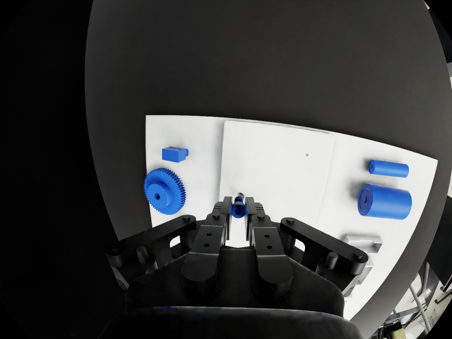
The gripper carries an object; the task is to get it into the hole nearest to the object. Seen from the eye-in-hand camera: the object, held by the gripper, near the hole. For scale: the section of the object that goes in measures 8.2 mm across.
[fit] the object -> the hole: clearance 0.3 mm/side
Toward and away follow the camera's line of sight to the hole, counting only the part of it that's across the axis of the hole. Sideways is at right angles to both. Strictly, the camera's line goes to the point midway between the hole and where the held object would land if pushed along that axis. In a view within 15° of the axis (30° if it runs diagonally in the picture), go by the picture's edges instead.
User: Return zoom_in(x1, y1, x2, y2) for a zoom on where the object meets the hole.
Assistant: zoom_in(200, 170, 300, 270)
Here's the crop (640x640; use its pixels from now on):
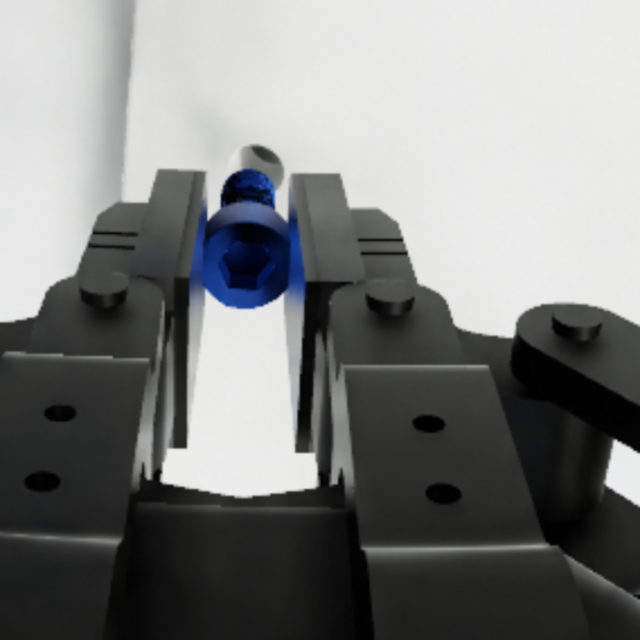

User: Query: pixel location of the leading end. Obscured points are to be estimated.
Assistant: (248, 193)

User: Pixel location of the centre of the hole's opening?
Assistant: (255, 171)

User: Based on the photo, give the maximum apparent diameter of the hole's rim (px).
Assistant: 55

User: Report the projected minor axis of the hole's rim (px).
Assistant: 49

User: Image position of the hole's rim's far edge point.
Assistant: (243, 192)

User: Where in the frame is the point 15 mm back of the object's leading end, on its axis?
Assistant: (247, 229)

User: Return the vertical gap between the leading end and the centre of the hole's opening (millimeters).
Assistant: 8.5

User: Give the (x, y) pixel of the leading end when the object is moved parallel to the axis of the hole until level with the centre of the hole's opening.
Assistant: (260, 171)

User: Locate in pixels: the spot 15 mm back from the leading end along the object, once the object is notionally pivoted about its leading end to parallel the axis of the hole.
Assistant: (223, 235)

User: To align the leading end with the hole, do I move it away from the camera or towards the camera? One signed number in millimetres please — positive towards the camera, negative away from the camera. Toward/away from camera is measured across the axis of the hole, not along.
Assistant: -0.3

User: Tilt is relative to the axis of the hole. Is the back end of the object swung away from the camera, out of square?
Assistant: No

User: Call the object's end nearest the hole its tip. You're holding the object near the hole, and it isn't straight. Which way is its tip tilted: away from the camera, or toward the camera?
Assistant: away

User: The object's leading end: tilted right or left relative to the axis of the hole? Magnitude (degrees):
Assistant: 9° left

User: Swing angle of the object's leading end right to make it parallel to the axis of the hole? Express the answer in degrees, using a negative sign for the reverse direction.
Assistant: +9

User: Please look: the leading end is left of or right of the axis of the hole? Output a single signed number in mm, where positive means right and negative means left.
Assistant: +0.7

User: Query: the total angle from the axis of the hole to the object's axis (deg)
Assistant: 14
